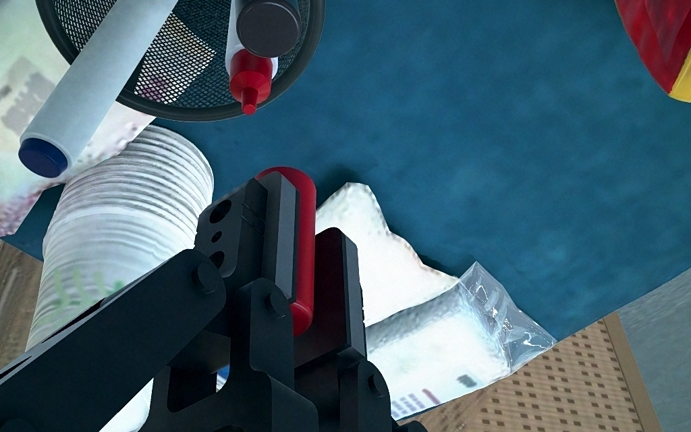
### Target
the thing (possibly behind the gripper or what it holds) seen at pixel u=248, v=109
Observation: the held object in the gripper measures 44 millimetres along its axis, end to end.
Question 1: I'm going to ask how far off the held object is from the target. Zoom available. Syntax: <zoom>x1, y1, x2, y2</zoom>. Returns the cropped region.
<zoom>200, 90, 360, 250</zoom>
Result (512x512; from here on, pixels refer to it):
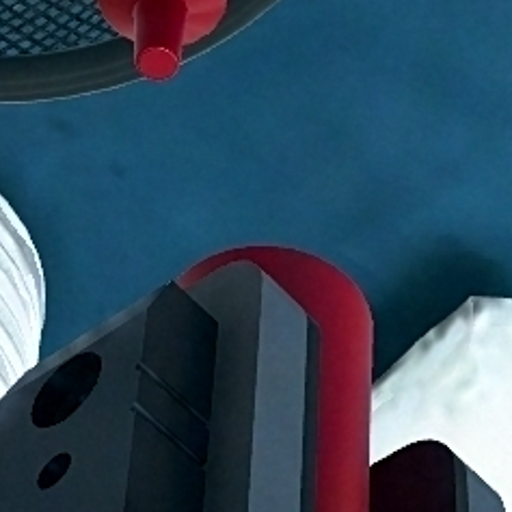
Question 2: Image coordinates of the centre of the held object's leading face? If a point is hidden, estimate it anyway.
(264, 328)
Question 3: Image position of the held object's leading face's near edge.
(273, 243)
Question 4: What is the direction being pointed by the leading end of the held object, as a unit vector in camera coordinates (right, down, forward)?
[-0.05, -0.67, 0.74]
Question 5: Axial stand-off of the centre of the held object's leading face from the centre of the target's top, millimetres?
33.0 mm
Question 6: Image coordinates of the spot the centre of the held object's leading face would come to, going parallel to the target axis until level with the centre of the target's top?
(274, 92)
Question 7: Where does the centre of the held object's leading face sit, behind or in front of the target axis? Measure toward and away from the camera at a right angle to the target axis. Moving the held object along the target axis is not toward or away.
behind
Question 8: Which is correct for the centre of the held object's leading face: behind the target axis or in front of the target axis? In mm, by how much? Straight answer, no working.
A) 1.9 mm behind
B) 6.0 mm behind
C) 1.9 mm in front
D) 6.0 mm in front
A
